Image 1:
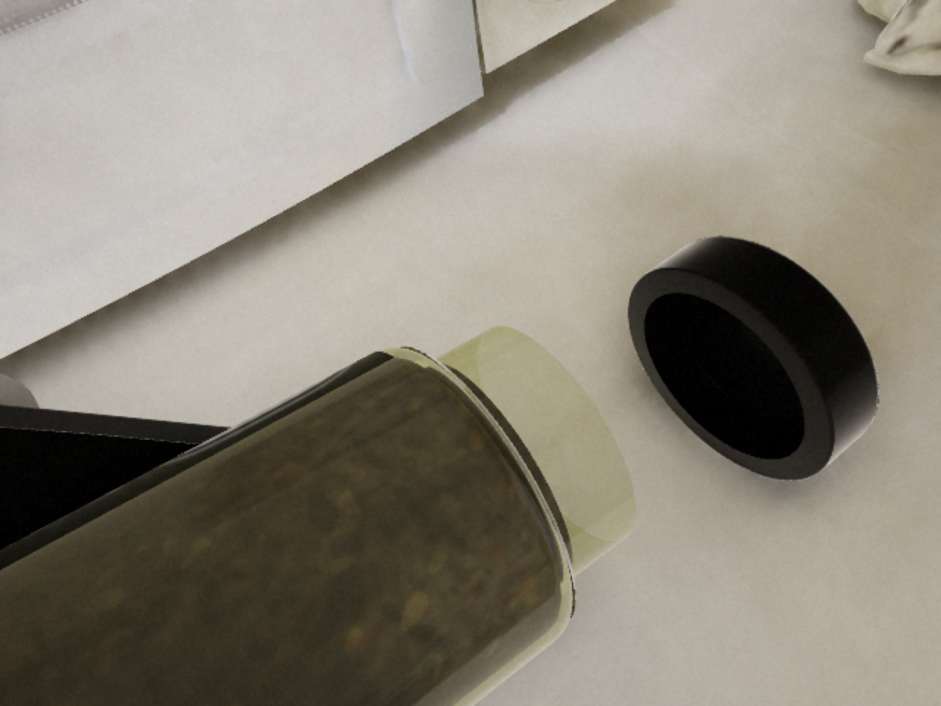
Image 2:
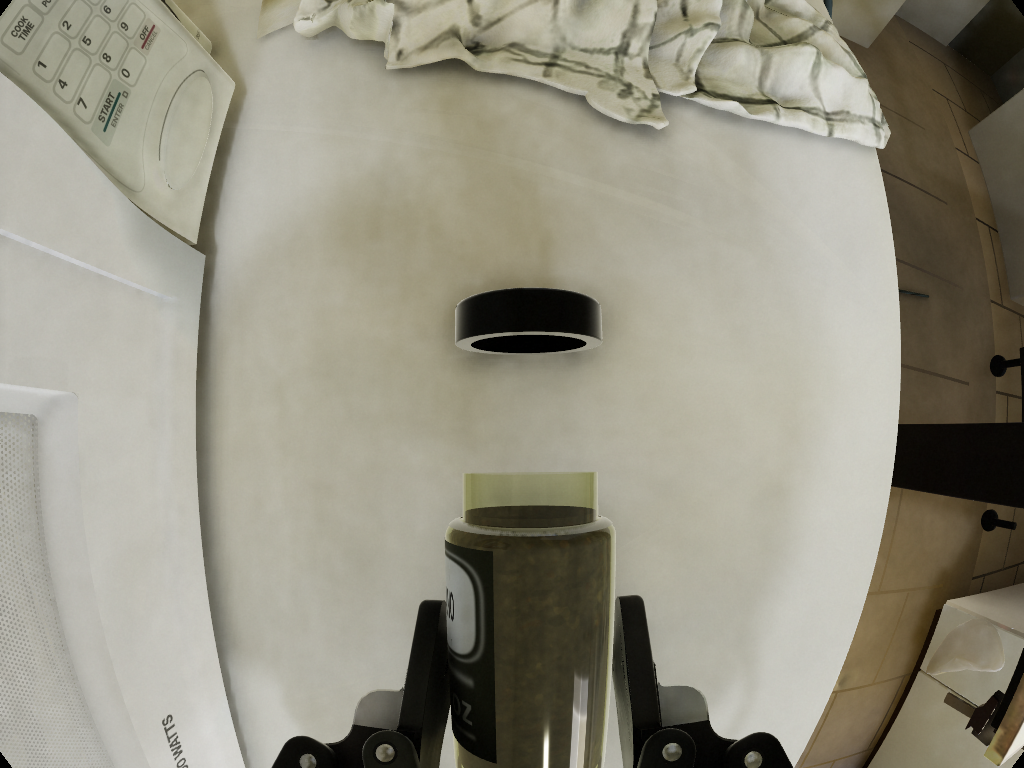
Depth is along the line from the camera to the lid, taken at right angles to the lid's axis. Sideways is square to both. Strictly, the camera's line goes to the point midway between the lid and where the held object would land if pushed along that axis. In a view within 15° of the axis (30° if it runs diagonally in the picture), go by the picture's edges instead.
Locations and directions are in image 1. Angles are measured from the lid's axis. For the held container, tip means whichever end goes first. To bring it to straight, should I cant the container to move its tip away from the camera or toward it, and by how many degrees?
Tip toward the camera, 6°
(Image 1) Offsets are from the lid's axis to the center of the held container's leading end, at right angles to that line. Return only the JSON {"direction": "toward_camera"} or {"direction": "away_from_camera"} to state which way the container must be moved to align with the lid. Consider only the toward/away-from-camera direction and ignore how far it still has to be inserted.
{"direction": "away_from_camera"}
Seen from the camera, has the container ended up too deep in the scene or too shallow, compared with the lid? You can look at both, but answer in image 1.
Too shallow
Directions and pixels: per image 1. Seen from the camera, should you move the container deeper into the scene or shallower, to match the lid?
Deeper
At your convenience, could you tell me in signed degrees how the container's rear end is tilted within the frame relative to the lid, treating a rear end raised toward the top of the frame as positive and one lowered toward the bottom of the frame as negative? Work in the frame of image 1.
+3°
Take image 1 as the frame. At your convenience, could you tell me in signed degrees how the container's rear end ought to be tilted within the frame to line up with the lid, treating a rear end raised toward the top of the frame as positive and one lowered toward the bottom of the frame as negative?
-3°
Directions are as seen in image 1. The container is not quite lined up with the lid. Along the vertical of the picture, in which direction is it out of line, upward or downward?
Upward
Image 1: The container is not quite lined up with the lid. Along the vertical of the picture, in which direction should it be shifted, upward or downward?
Downward
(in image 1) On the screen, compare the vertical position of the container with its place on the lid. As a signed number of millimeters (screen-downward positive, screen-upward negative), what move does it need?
+9 mm
